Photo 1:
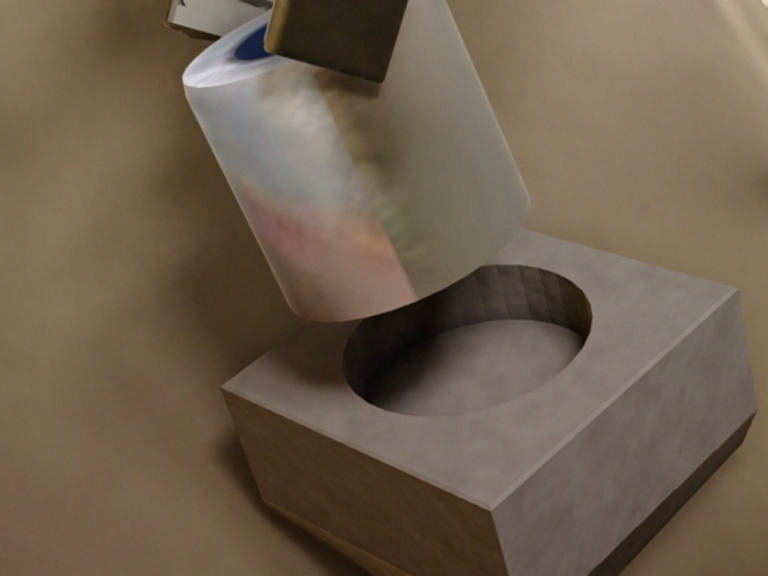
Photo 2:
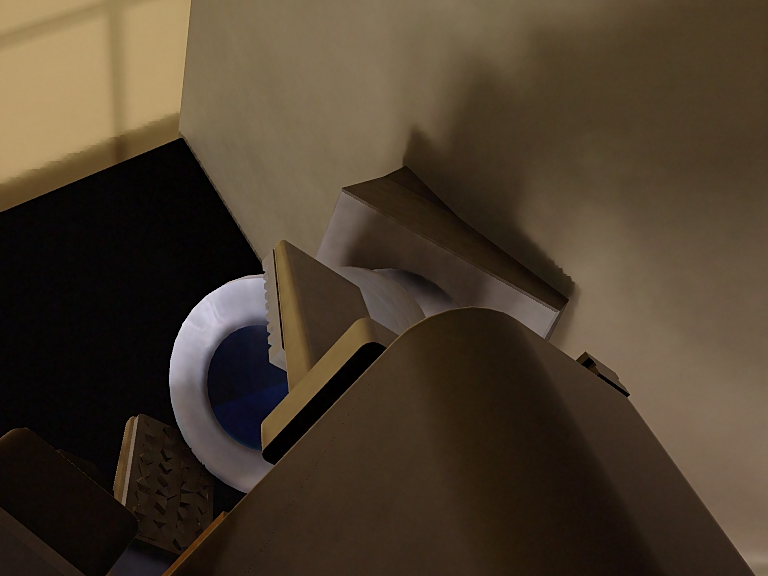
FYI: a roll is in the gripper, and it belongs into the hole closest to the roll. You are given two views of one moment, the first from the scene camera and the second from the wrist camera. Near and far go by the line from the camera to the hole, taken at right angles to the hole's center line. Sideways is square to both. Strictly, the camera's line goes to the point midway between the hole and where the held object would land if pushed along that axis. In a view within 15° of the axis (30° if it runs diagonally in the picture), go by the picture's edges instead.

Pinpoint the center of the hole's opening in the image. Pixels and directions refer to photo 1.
(465, 335)
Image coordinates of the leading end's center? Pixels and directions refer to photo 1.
(408, 248)
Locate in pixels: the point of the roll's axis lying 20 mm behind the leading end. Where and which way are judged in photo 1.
(370, 167)
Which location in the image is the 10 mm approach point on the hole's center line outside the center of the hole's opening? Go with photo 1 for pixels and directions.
(455, 299)
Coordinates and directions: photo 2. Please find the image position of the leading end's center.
(350, 357)
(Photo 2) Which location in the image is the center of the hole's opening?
(396, 350)
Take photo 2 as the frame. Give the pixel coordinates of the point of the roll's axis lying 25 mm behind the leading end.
(313, 370)
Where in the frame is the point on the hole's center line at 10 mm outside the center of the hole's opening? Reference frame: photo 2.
(383, 359)
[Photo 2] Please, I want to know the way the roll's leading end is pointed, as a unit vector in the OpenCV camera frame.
[0.37, -0.06, 0.93]
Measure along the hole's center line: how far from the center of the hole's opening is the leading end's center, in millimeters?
25.9 mm
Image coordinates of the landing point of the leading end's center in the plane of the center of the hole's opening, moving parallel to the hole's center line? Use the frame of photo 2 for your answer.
(385, 332)
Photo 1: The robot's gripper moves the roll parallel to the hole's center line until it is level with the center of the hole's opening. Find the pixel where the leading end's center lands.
(435, 346)
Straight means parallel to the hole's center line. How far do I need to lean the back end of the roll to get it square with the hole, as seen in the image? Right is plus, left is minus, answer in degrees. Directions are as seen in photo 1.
8.3°
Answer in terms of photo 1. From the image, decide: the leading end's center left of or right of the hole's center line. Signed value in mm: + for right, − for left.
-7.0
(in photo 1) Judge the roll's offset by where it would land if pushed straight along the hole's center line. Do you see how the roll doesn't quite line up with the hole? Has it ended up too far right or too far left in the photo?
It's ended up too far left.
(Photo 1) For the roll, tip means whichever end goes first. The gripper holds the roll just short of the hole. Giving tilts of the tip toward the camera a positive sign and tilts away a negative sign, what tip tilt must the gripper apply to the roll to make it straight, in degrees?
-8.1°
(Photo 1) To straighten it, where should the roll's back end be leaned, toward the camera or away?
It should be leaned toward the camera.
